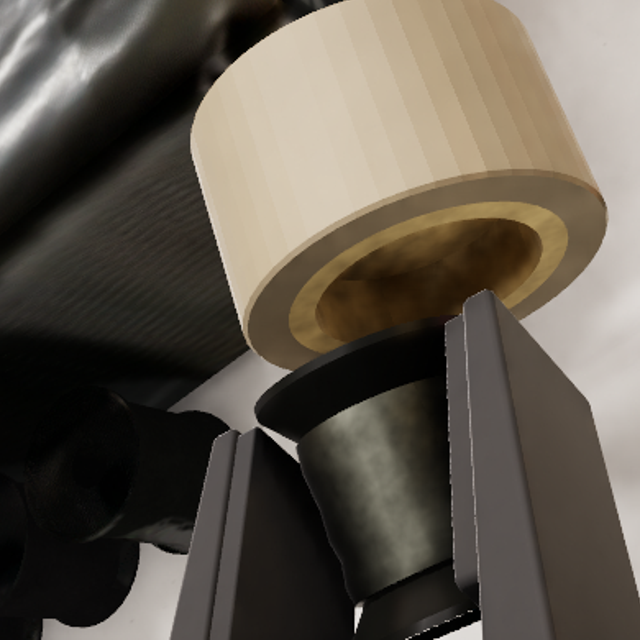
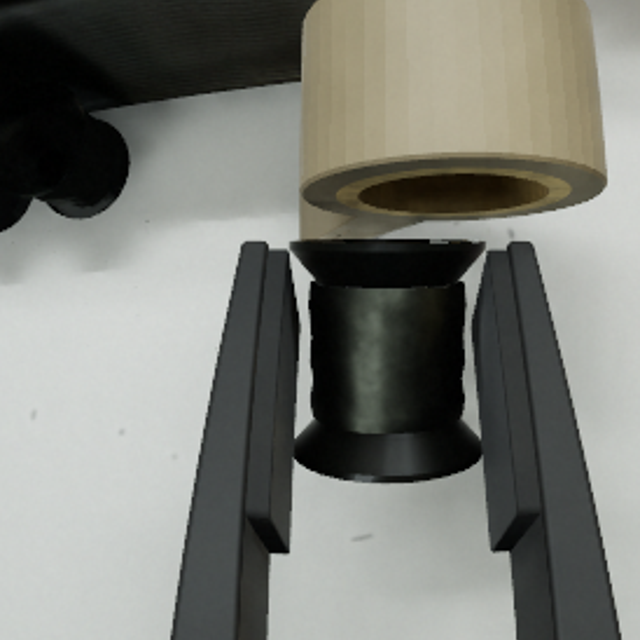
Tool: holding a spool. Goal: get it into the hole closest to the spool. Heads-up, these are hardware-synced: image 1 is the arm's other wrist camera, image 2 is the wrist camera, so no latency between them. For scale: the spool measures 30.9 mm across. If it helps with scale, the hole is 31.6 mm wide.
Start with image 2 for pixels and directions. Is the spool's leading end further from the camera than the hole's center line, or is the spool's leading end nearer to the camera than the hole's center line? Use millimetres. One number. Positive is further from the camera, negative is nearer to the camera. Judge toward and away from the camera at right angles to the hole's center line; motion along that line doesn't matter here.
-4
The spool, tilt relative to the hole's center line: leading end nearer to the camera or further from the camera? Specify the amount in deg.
nearer, 9°
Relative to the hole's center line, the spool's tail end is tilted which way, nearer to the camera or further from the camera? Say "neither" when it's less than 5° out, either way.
further
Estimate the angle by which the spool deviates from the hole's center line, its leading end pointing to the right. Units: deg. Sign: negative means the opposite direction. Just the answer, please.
+1
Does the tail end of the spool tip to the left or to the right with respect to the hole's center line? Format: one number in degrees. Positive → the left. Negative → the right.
+1
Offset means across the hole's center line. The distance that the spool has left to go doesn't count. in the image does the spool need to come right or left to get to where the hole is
right
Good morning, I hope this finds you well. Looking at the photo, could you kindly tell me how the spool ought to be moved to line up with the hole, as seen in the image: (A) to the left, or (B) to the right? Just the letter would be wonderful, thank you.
B
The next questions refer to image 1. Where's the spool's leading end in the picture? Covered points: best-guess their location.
(366, 369)
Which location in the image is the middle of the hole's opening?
(430, 285)
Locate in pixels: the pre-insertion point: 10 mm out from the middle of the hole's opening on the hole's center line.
(454, 350)
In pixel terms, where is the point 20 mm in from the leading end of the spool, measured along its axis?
(424, 512)
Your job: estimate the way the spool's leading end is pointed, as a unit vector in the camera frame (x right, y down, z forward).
[-0.37, -0.87, 0.31]
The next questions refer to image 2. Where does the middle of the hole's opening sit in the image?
(453, 196)
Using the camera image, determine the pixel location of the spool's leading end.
(387, 240)
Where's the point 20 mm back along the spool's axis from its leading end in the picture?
(387, 366)
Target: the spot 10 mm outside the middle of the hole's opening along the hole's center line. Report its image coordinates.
(455, 256)
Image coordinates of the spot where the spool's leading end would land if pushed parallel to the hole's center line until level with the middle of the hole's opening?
(386, 192)
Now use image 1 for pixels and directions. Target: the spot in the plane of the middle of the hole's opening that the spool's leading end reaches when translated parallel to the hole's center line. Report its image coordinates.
(349, 318)
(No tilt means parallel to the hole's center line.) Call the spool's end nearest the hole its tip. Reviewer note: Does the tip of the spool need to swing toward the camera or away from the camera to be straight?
The tip needs to swing 9° away from the camera.
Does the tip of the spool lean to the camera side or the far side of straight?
It leans to the camera side, by 9°.
